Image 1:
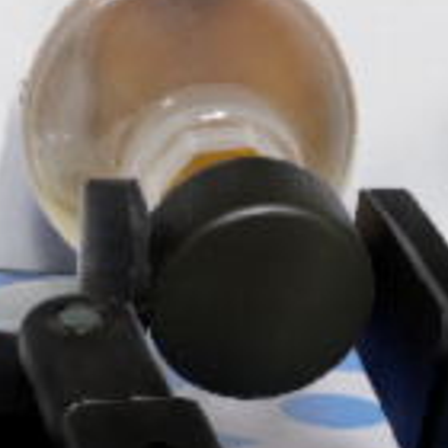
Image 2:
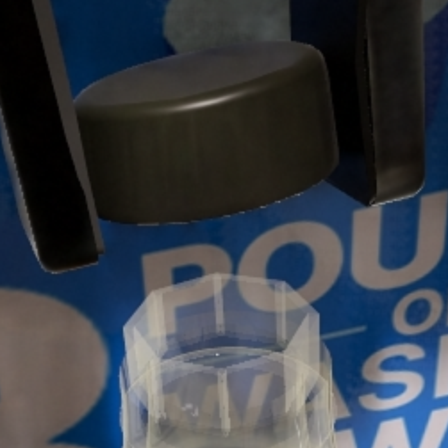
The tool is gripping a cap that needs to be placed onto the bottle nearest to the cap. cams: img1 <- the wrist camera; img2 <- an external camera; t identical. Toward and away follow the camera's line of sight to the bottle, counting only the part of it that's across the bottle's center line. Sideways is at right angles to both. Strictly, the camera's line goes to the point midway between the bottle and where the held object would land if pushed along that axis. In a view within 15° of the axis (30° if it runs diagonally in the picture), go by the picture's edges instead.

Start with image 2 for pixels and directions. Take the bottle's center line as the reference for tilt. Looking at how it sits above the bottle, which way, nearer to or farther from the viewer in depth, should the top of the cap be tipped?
Toward the viewer

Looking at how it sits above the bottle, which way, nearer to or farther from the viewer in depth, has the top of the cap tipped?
Away from the viewer

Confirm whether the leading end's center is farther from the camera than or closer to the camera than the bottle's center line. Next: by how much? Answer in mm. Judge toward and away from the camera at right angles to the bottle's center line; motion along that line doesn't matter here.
0.2 mm farther

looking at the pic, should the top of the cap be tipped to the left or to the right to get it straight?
right

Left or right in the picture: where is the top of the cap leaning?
Left
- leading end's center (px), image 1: (246, 258)
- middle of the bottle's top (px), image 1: (229, 217)
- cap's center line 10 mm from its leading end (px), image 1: (258, 295)
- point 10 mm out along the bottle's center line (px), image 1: (237, 235)
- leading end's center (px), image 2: (208, 181)
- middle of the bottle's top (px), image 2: (218, 319)
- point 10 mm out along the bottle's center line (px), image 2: (214, 252)
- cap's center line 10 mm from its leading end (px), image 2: (195, 99)
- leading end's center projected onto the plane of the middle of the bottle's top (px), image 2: (216, 318)
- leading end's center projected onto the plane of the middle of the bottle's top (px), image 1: (230, 219)
